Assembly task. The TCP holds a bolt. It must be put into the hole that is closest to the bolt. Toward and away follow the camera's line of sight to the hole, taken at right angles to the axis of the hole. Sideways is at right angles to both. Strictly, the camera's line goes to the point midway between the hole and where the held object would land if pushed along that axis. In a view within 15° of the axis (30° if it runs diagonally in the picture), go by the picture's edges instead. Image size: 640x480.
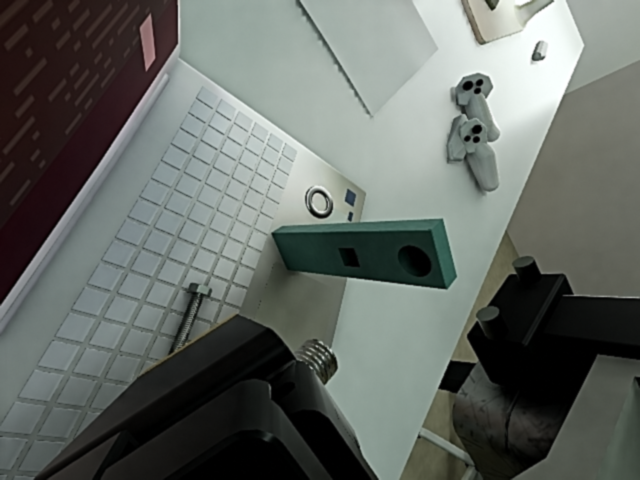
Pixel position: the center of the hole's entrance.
(414, 261)
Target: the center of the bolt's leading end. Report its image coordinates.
(322, 354)
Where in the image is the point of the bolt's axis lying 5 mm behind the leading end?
(316, 361)
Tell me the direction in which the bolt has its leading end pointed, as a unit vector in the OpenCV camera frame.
[0.61, -0.41, 0.68]
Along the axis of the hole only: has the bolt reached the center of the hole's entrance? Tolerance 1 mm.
No
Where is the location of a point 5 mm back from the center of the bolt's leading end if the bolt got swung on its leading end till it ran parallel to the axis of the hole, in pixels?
(315, 362)
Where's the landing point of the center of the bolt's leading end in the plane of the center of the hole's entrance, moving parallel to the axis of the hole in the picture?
(413, 260)
